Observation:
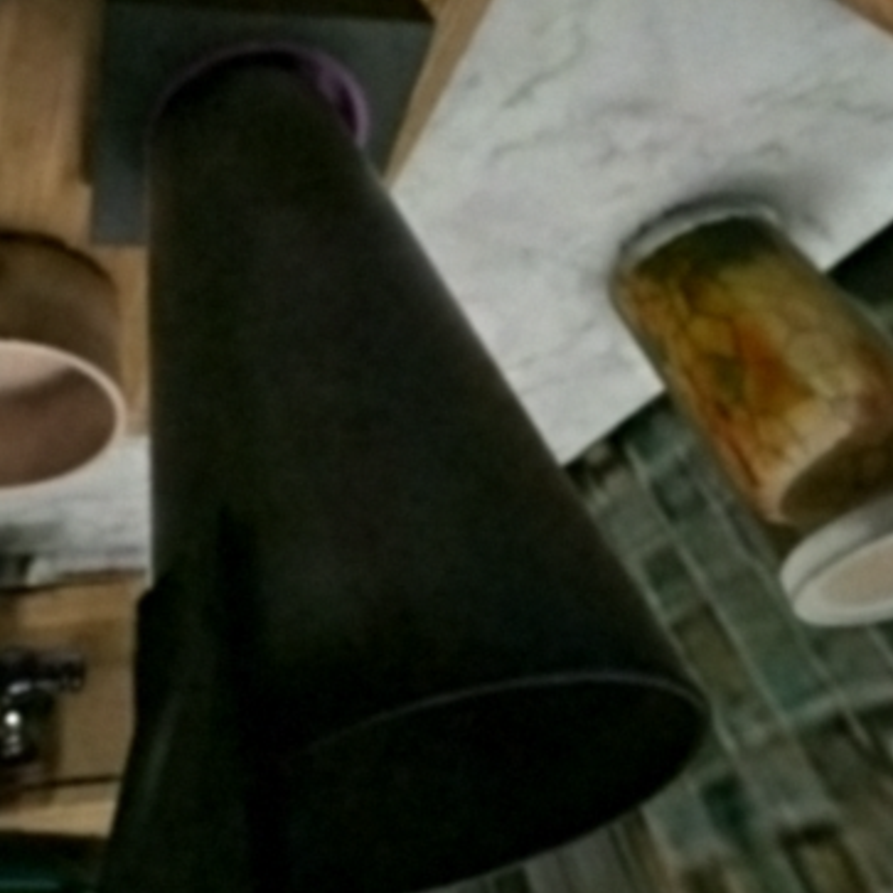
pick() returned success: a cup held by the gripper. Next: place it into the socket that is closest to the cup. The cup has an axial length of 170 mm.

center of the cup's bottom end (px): (244, 154)
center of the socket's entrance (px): (256, 142)
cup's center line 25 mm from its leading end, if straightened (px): (255, 205)

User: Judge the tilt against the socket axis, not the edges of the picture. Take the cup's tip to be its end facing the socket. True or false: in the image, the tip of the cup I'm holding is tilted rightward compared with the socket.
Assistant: False

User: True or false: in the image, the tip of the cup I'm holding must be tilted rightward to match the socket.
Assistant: True
